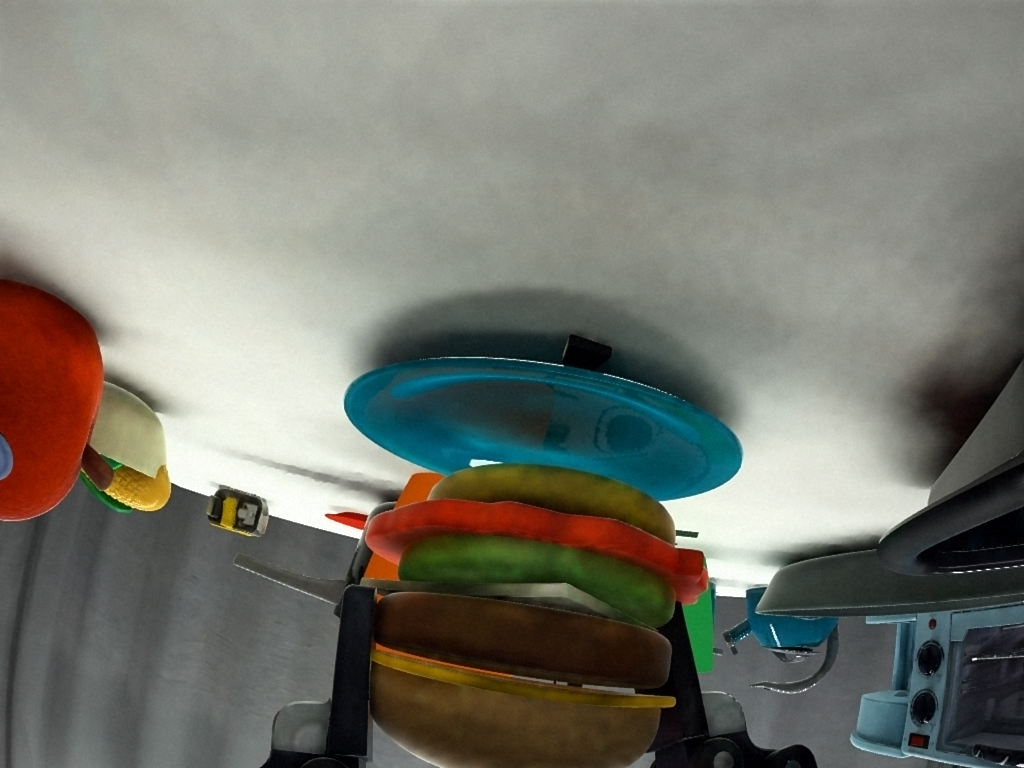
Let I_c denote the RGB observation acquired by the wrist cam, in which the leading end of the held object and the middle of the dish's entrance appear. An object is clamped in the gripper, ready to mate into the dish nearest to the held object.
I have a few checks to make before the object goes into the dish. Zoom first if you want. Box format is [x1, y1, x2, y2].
[200, 158, 810, 768]
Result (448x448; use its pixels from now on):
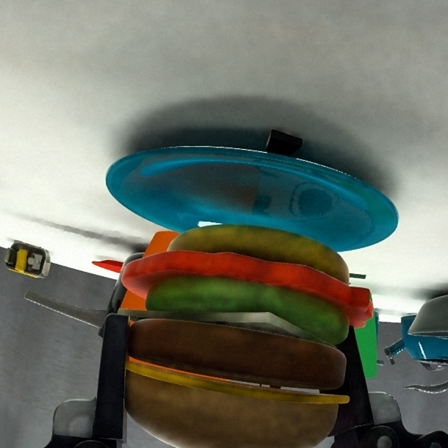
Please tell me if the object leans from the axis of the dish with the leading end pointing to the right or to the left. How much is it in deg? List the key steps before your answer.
Leading end at (257, 259)
50 mm back along its center line: (233, 407)
If it were straight, that would be at (232, 404)
The difference has a component of 0.4 px to the right
At about 3.21 px/mm, that's 0.4 / 3.21 = 0.1 mm
Its rear end leans asin(0.1 / 50) = 0° that way
=> 0°
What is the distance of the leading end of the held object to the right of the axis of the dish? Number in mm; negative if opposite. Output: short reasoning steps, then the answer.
Leading end at (257, 259), dish at (248, 219)
Gap along the axis ≈ 12.4 mm
Pushed straight in, it lands at (263, 224)
Its miss has a component of 15.3 px to the right
Scale that way ≈ 2.91 px/mm
Offset = 15.3 / 2.91 = 5.3 mm
=> 5.3
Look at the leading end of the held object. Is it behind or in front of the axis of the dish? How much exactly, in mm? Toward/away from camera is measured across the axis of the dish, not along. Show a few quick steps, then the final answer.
Leading end at (257, 259), dish at (248, 219)
Gap along the axis ≈ 12.4 mm
Pushed straight in, it lands at (263, 224)
Its miss has a component of 3.0 px away from the viewer
Scale that way ≈ 0.81 px/mm
Offset = 3.0 / 0.81 = 3.7 mm
=> Behind, 3.7 mm
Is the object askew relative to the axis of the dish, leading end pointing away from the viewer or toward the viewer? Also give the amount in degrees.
Away, 9°
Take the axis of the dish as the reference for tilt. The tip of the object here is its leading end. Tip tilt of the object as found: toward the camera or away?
As found, the tip is tilted 9° away from the camera.
